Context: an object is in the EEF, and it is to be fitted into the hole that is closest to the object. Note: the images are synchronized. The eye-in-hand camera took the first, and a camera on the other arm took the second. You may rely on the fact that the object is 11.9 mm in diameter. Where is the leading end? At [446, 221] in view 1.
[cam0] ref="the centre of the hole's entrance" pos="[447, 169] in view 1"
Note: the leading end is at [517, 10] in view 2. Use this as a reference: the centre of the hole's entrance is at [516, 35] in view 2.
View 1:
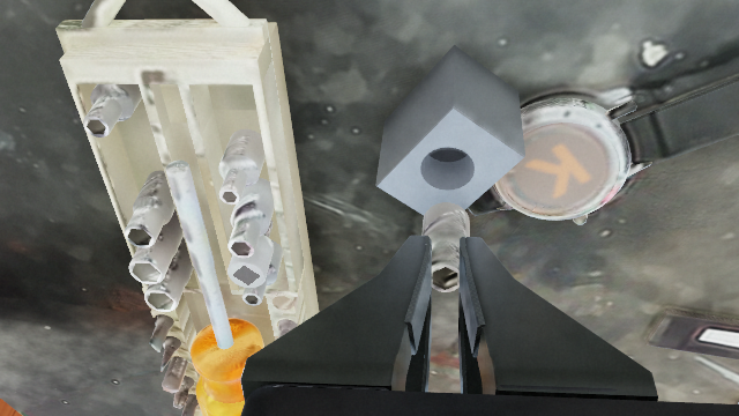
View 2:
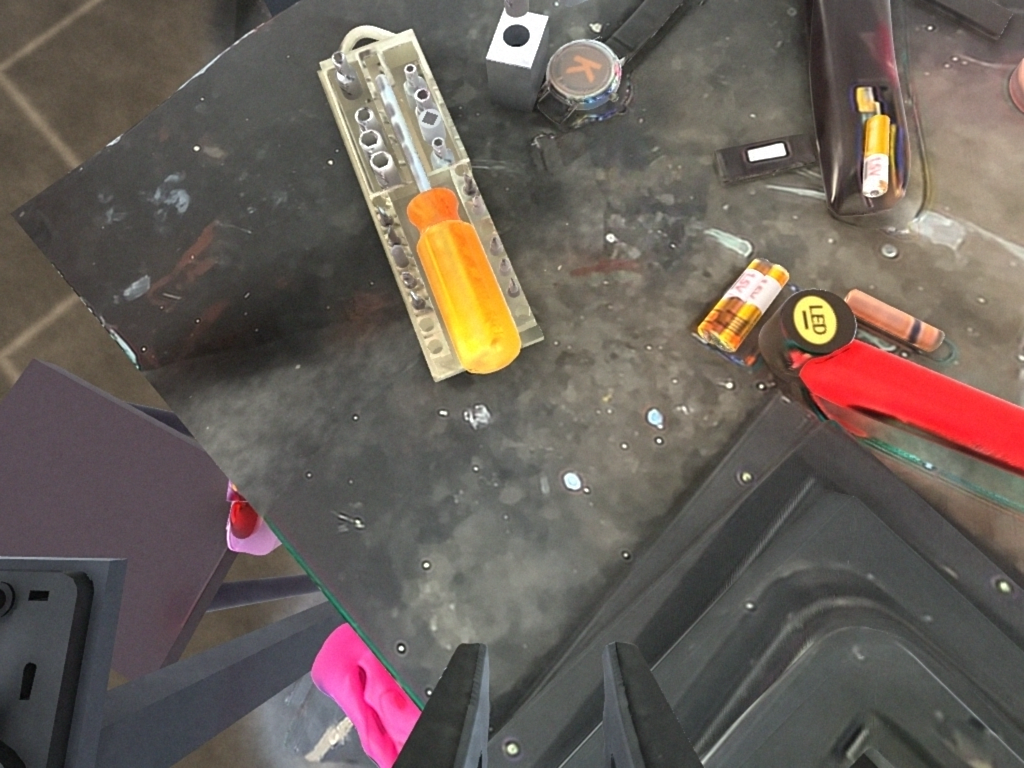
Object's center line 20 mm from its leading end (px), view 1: [445, 266]
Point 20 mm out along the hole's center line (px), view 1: [446, 217]
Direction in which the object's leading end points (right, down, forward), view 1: [0.10, -0.51, 0.85]
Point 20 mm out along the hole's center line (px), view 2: [515, 2]
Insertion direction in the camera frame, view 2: [0.04, 0.23, 0.97]
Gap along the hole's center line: 0.0182 m
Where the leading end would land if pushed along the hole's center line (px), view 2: [518, 40]
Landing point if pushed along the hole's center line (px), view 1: [447, 177]

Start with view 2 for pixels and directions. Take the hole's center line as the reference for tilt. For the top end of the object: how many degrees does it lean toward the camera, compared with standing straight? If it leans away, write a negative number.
-9°

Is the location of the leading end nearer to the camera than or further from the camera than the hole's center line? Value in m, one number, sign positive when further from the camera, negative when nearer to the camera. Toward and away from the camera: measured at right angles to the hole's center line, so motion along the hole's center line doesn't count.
-0.0028

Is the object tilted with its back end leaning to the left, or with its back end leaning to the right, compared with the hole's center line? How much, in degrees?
Left, 3 degrees
